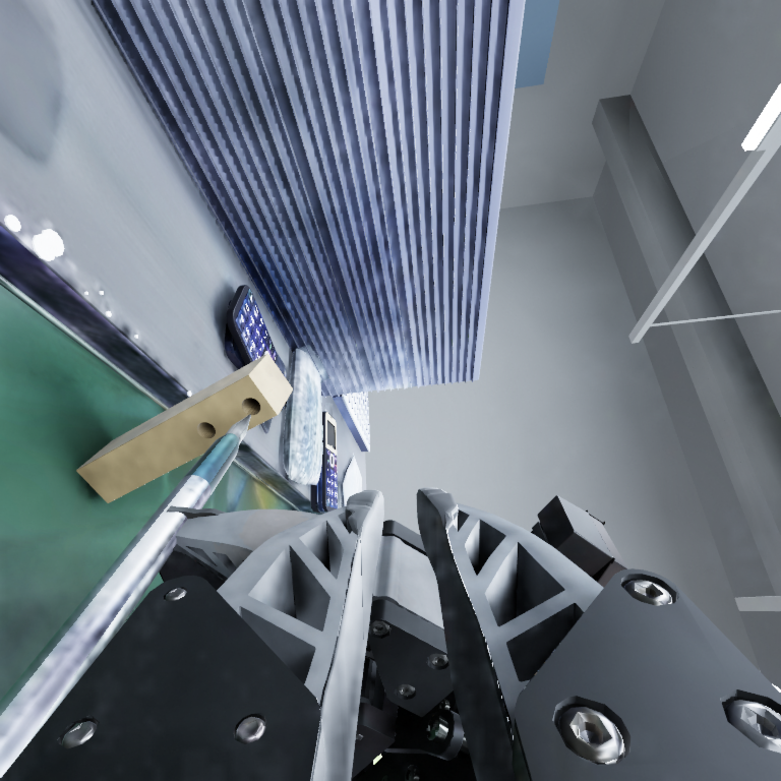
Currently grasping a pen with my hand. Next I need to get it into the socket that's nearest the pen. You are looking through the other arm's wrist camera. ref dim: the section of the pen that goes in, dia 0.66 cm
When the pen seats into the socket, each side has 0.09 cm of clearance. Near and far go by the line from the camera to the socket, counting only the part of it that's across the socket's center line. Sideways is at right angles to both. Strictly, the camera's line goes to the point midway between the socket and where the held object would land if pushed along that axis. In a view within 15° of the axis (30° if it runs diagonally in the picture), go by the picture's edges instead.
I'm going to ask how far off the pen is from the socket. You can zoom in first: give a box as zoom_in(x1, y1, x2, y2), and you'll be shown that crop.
zoom_in(190, 350, 300, 460)
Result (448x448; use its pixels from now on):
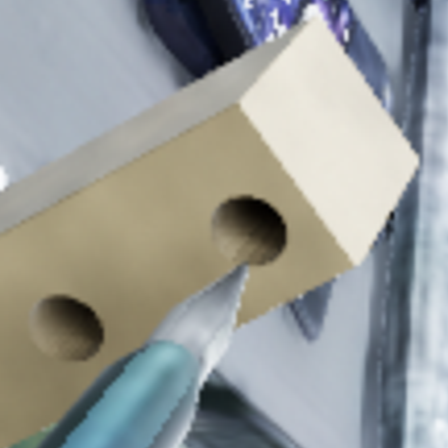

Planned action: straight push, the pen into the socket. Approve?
Not yet. Shift the pen 1.9 mm left and 2.7 mm towards the camera. Then push it straight in.
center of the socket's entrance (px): (248, 231)
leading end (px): (244, 266)
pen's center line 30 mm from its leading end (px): (137, 410)
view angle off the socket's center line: 31.2°
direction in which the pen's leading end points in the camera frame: [0.05, -0.40, 0.92]
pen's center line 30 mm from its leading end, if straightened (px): (143, 409)
